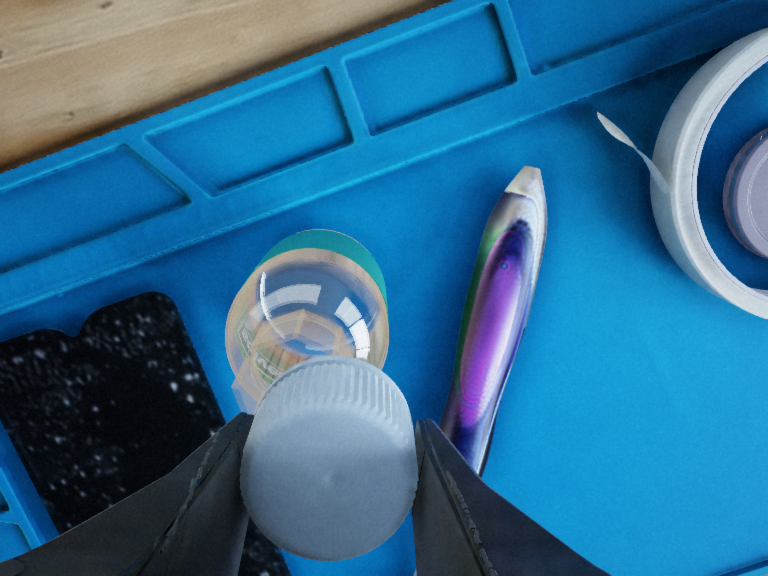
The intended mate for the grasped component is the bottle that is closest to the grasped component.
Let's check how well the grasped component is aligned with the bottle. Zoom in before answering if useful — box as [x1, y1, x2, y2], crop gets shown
[170, 200, 530, 560]
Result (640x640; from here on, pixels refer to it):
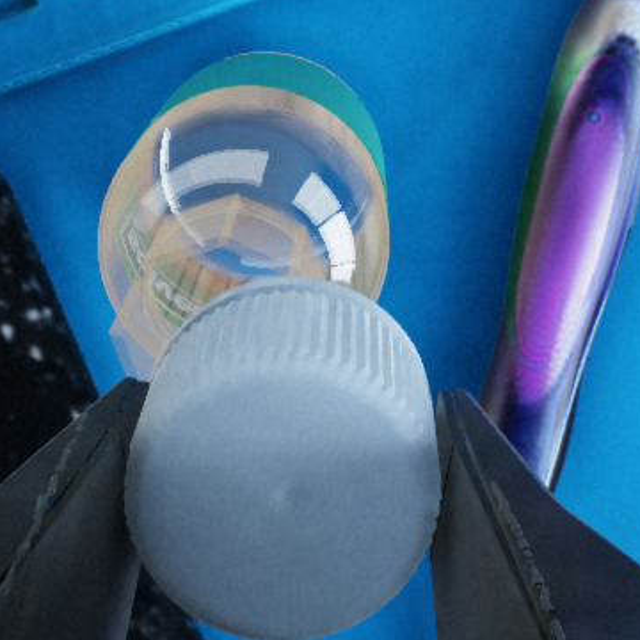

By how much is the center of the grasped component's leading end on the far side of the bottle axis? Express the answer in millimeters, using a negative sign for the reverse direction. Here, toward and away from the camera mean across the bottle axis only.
1.6

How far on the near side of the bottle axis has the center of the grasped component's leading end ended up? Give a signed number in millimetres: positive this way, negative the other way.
-1.6
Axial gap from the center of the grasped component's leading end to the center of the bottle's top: 12.9 mm
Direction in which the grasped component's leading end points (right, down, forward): [-0.02, -0.22, 0.98]

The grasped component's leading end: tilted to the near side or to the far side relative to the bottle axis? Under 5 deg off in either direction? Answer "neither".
neither
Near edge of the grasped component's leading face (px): (318, 278)
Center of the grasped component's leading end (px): (291, 408)
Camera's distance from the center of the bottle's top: 16.5 cm
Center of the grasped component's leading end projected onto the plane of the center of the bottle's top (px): (296, 366)
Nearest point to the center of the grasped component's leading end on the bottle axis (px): (206, 379)

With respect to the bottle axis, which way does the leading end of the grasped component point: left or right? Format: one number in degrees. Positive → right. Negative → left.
0
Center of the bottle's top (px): (217, 339)
